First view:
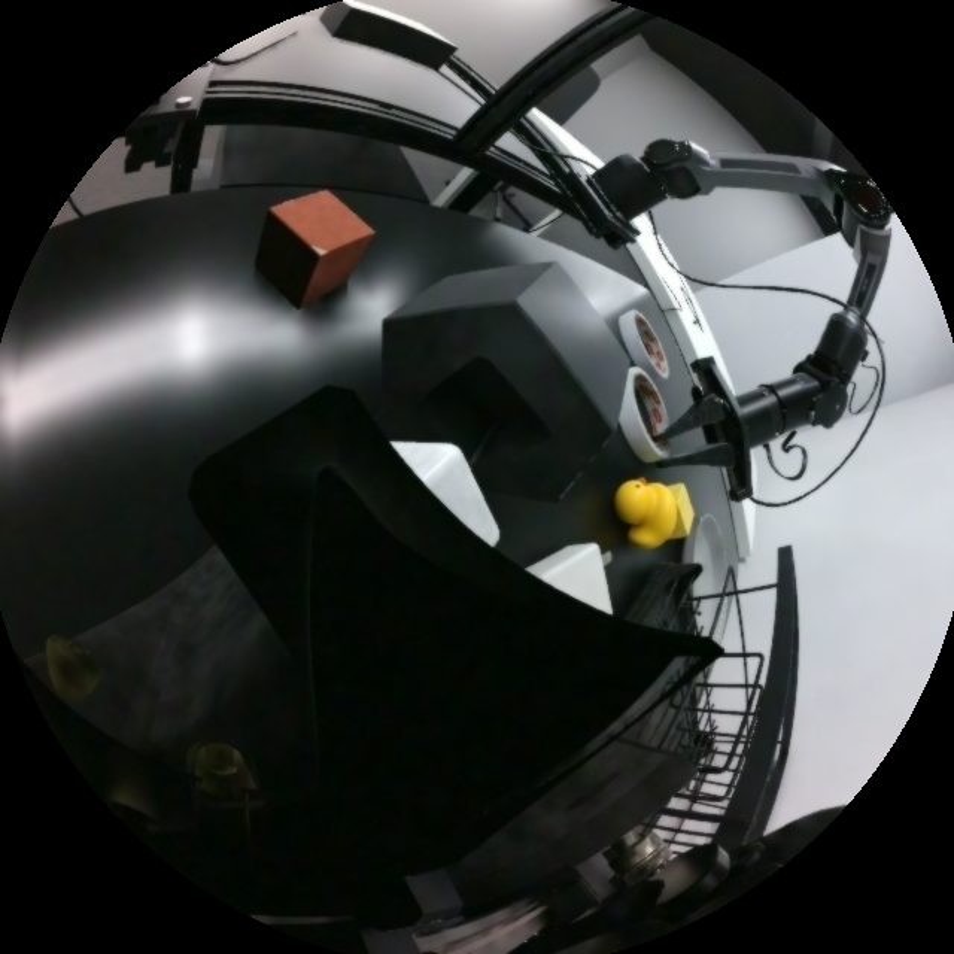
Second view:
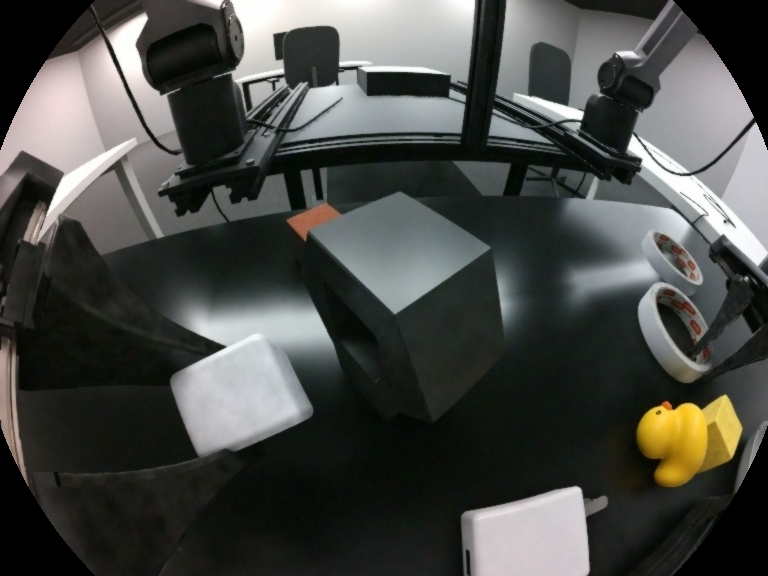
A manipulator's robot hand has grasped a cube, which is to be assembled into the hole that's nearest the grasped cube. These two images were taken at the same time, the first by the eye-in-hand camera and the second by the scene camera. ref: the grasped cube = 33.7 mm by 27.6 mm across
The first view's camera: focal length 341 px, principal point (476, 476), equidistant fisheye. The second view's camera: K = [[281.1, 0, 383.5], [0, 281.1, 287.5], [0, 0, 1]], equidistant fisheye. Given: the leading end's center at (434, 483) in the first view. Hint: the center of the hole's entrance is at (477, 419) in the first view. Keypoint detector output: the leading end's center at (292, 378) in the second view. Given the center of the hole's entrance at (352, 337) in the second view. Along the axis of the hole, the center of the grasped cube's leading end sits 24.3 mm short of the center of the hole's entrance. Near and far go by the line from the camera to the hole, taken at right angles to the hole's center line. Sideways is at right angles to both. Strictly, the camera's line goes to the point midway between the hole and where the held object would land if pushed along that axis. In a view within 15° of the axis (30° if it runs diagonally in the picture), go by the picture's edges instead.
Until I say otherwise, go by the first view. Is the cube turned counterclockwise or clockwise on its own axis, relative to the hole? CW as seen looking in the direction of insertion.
clockwise

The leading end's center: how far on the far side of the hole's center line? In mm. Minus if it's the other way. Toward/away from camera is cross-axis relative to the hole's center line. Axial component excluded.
0.4

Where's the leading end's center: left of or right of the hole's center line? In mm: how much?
right, 0.2 mm

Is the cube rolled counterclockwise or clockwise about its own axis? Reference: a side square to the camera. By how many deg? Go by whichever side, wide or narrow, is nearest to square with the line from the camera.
clockwise, 33°

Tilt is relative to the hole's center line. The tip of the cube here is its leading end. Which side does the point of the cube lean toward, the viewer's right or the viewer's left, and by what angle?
The viewer's right, 9°
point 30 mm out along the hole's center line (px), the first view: (422, 500)
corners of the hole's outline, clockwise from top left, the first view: (411, 406), (481, 351), (555, 436), (474, 468)
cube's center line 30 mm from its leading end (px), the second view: (215, 413)
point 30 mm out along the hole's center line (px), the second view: (276, 385)
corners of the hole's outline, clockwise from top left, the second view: (322, 277), (379, 339), (379, 388), (335, 336)
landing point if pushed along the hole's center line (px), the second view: (353, 338)
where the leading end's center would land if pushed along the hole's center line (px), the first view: (477, 420)

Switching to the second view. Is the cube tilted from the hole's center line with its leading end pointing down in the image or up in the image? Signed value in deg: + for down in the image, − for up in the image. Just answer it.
6
